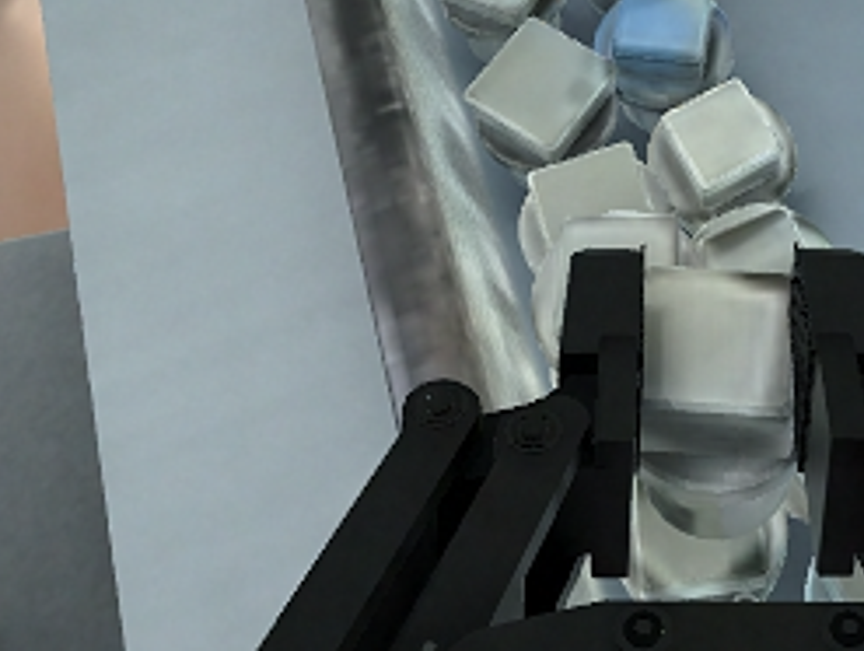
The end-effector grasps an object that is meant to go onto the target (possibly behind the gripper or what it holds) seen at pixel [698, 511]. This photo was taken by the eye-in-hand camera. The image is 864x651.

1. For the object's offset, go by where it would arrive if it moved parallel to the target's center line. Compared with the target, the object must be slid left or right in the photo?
Left
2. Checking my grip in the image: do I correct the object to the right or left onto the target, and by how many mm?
Left, 3 mm
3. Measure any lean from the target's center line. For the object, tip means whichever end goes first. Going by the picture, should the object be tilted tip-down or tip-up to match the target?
tip-up
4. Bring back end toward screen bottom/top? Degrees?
Toward screen bottom, 15°
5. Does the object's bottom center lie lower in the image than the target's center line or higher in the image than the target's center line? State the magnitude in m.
Lower, 0.002 m
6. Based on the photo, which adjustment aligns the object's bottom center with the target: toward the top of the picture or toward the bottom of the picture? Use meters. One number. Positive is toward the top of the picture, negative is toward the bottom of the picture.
0.002
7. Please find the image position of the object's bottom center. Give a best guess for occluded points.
(717, 468)
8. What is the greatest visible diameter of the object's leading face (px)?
151 px
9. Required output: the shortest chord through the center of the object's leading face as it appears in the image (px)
145 px
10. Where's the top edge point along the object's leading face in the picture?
(717, 399)
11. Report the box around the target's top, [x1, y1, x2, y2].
[630, 437, 769, 591]
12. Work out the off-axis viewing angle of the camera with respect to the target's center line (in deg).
14°
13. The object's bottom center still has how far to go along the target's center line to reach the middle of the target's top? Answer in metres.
Can't tell exactly from nearly end-on: roughly 0.022 to 0.046 m. A look from the side would settle it.
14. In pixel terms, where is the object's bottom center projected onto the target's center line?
(695, 453)
